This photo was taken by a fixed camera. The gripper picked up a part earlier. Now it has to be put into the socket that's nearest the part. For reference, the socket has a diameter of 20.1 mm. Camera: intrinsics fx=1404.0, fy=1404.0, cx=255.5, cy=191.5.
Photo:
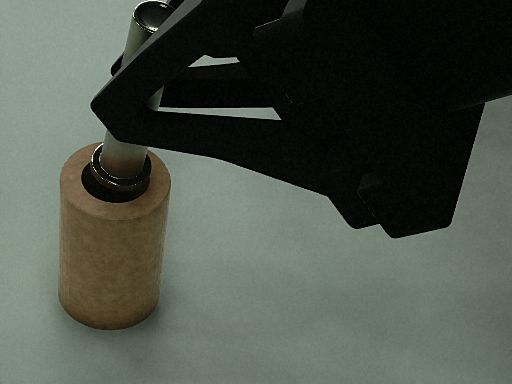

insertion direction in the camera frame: [-0.11, 0.70, 0.70]
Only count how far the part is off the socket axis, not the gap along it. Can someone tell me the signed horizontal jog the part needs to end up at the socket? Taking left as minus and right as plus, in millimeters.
-1.2 mm
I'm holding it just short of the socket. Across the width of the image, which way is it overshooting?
To the right.
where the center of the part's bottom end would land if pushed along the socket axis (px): (119, 172)
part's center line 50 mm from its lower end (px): (149, 49)
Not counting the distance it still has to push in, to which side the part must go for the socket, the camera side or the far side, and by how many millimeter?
To the camera side, 2.8 mm.
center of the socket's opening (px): (115, 178)
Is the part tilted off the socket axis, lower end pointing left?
yes
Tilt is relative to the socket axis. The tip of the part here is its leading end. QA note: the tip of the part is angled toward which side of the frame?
Left
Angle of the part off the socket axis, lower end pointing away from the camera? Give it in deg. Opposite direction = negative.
5
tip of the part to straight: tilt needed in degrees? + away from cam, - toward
-5°
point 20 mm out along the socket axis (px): (118, 128)
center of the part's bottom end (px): (120, 168)
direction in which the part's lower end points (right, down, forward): [-0.23, 0.62, 0.75]
